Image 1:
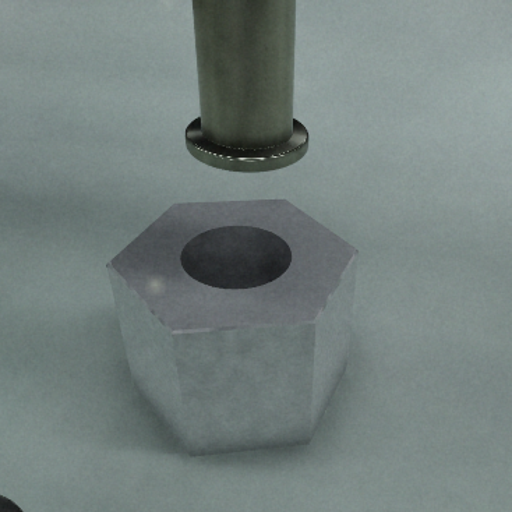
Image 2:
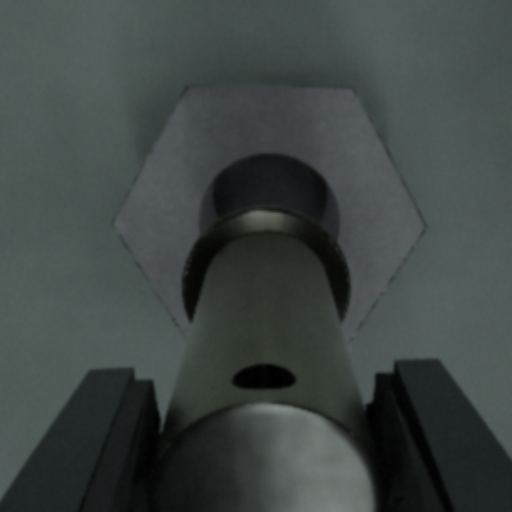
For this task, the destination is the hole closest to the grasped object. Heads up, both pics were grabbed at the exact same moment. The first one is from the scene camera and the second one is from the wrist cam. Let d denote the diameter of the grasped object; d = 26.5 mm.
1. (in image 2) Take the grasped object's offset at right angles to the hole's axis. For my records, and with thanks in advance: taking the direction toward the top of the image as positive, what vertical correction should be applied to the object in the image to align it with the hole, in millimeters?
+4.3 mm
